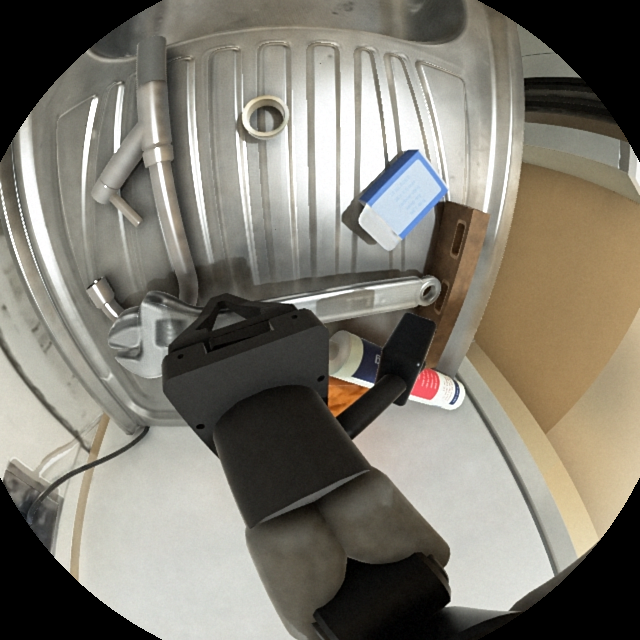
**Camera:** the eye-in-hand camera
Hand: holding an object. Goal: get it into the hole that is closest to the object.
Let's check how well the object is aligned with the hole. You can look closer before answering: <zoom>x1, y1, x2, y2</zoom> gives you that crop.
<zoom>320, 200, 460, 340</zoom>
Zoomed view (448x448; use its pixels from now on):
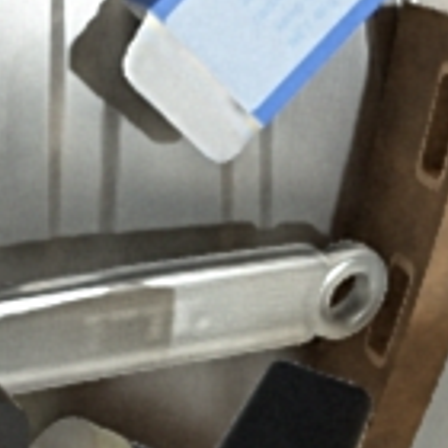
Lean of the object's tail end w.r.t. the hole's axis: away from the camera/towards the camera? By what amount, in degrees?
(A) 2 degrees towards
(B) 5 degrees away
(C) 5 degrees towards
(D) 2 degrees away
A
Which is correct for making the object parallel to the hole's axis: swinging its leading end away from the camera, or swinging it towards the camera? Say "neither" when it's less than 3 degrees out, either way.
neither
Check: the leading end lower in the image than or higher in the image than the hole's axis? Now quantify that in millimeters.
Higher, 7.8 mm
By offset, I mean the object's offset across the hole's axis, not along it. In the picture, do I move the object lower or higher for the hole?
Move it lower in the picture.
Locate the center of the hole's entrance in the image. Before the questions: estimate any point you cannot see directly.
(388, 311)
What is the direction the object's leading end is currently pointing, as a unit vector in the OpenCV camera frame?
[0.97, -0.17, 0.19]
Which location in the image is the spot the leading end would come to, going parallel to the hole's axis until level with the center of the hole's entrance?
(384, 284)
